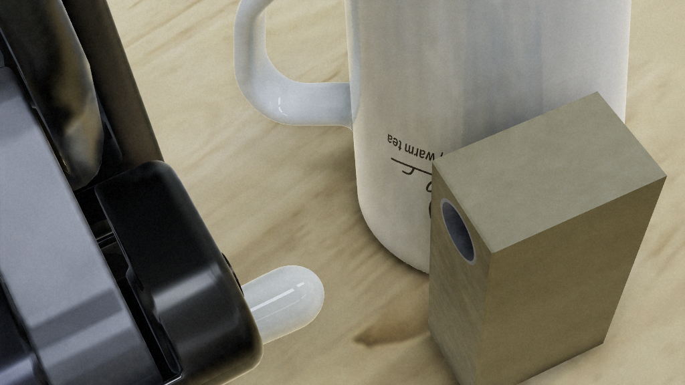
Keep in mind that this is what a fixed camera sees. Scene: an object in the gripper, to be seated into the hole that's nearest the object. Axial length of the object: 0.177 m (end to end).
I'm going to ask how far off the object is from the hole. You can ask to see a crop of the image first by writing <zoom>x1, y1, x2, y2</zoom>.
<zoom>200, 40, 510, 350</zoom>
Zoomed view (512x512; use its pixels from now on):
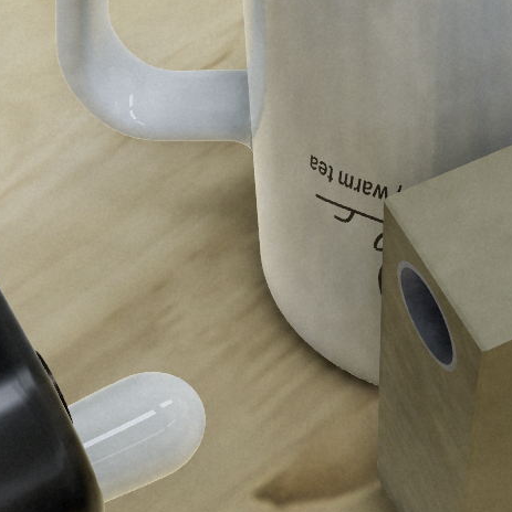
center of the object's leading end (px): (200, 401)
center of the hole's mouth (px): (426, 316)
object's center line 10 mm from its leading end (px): (129, 433)
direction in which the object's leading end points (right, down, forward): [0.89, -0.39, 0.26]

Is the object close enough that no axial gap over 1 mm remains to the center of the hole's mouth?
no
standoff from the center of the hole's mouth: 3.24 cm
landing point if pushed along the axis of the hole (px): (424, 303)

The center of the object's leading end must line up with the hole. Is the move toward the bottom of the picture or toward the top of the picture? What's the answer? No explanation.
down

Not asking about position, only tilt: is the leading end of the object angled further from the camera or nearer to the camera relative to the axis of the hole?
further

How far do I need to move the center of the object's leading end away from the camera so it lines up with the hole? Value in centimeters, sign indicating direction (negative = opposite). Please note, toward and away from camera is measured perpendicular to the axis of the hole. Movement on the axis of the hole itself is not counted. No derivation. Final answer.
0.18

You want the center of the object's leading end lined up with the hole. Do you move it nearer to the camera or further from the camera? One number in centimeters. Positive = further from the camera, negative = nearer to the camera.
0.18
